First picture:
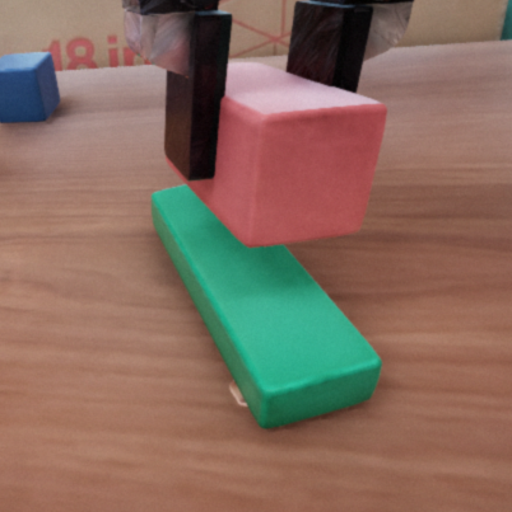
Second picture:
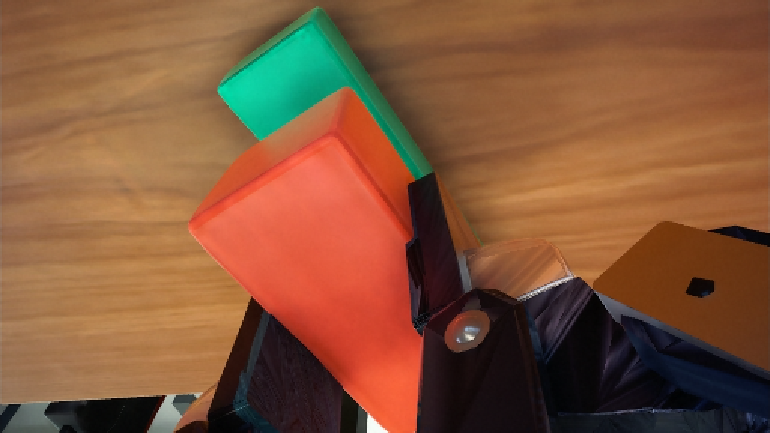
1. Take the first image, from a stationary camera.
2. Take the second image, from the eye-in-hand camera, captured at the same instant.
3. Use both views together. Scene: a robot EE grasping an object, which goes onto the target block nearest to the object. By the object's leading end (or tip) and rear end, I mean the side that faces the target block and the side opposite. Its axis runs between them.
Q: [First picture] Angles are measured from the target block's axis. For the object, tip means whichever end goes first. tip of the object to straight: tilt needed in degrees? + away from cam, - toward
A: +9°
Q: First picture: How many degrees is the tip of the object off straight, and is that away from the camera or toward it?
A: 9°, toward the camera
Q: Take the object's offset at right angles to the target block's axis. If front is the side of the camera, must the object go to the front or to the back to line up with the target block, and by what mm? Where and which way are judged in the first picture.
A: To the front, 6 mm.
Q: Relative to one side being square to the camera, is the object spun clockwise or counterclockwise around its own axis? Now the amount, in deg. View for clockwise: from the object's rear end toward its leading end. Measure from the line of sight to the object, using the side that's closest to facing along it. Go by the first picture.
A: 27 degrees counterclockwise
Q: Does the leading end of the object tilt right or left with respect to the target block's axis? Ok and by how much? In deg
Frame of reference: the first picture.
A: 4 degrees left
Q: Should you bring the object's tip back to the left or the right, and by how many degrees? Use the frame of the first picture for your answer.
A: The right, 4°
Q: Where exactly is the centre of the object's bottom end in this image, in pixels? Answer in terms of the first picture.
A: (246, 193)
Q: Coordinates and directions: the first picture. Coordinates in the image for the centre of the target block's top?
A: (239, 255)
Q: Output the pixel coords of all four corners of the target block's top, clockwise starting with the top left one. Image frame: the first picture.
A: (148, 191), (225, 174), (389, 361), (264, 396)
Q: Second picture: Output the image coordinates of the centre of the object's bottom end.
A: (374, 230)
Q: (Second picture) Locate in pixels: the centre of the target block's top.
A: (376, 203)
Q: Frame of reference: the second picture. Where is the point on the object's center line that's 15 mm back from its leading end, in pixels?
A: (372, 269)
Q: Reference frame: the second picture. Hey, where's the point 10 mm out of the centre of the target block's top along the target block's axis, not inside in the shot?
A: (373, 227)
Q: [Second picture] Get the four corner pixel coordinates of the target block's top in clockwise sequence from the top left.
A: (210, 90), (311, 18), (499, 286), (416, 317)
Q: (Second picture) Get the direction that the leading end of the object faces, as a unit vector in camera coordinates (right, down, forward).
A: [0.00, -0.48, 0.88]
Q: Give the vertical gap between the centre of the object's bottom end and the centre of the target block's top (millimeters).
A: 18
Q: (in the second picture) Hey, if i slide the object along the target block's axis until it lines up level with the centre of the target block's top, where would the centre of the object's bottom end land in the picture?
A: (378, 185)
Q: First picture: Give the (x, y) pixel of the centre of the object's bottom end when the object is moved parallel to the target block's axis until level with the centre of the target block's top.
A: (244, 244)
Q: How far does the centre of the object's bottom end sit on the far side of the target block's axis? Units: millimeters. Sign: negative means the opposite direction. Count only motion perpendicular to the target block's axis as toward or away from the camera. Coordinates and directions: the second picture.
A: -6
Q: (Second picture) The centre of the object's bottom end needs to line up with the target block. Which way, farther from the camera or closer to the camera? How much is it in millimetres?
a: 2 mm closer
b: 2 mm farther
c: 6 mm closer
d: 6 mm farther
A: d
